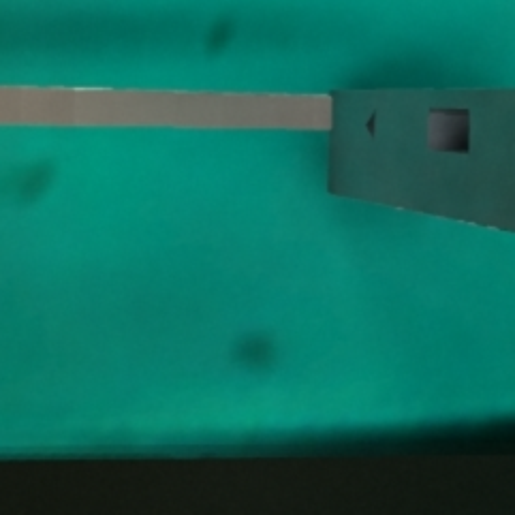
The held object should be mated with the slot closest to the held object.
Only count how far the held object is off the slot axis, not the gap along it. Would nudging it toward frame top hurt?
Yes
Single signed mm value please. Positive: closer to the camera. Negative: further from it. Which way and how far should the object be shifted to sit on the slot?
-2.6
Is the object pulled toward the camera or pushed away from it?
pulled
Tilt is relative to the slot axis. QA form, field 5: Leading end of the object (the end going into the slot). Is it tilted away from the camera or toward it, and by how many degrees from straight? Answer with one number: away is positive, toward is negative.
13°
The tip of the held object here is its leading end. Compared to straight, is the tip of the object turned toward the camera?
No
